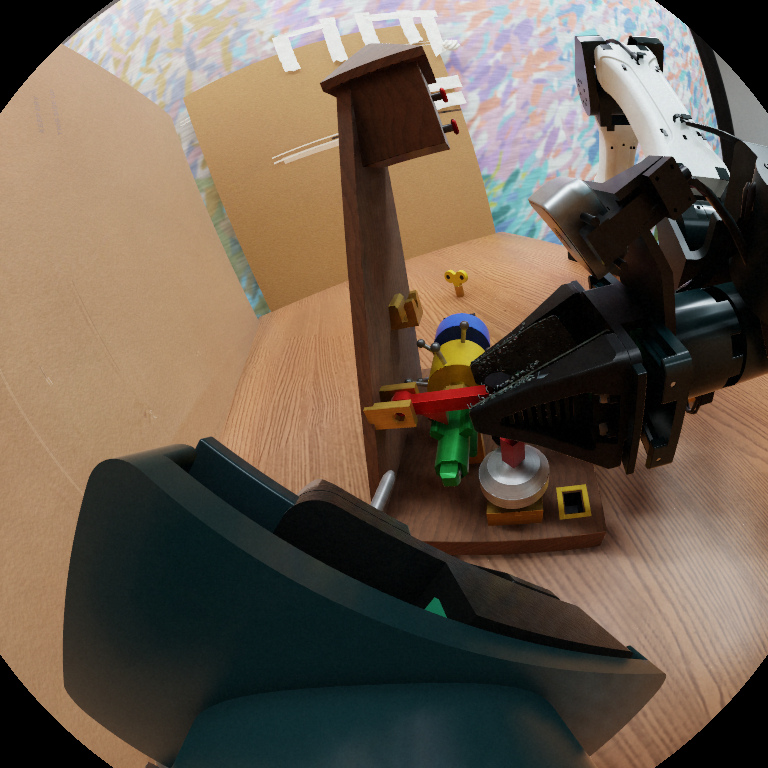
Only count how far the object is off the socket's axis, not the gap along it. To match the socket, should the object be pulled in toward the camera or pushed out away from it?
Pushed out
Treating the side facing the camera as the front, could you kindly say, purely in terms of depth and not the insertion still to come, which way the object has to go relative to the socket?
Toward the back
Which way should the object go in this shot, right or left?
It should go left.
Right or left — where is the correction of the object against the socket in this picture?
Left
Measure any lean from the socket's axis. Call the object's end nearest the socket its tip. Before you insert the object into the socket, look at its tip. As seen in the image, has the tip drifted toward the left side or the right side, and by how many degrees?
The right side, 6 degrees
